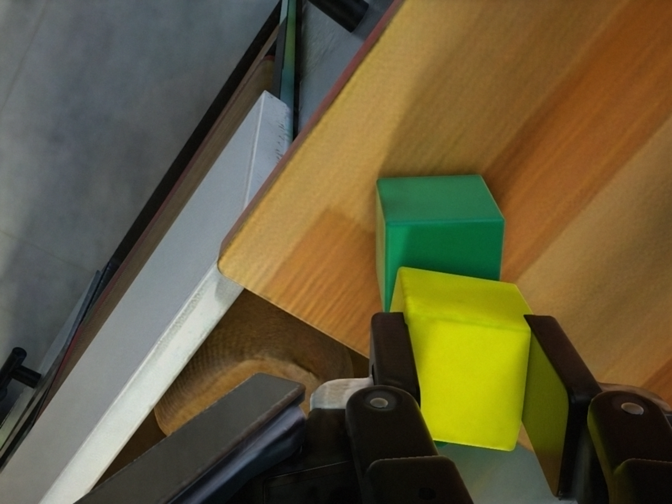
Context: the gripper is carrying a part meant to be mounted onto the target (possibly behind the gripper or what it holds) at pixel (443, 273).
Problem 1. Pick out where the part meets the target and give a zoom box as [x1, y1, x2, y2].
[350, 150, 640, 440]
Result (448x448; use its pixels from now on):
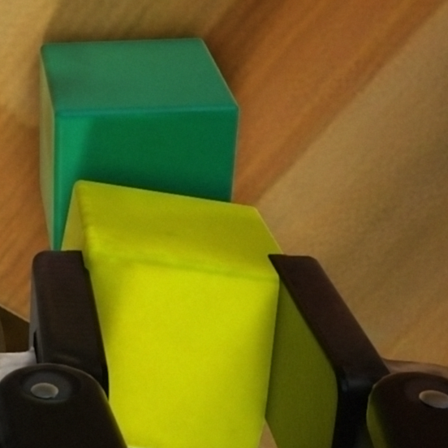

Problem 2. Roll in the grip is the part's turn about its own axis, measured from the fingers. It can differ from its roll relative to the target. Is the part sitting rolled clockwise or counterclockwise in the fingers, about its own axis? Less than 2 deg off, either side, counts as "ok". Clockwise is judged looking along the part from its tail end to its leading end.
Clockwise

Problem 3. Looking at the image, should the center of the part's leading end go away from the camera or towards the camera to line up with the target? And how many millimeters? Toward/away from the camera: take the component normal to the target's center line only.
10.7 mm towards

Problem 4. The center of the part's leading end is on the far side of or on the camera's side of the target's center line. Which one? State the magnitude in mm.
10.7 mm to the far side

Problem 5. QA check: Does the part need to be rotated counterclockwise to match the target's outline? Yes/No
Yes

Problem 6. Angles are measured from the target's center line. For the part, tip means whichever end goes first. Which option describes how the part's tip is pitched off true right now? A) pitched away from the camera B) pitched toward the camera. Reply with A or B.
A

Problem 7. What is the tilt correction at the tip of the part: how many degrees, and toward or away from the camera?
10° toward the camera
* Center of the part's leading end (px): [147, 275]
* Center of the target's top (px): [144, 191]
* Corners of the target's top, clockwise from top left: [56, 113], [240, 107], [226, 262], [54, 269]
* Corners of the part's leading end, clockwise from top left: [74, 176], [257, 205], [216, 369], [41, 343]
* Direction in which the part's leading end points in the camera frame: [0.01, -0.31, 0.95]
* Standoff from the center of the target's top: 7.7 mm
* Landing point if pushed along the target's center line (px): [140, 250]
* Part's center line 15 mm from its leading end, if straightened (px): [164, 331]
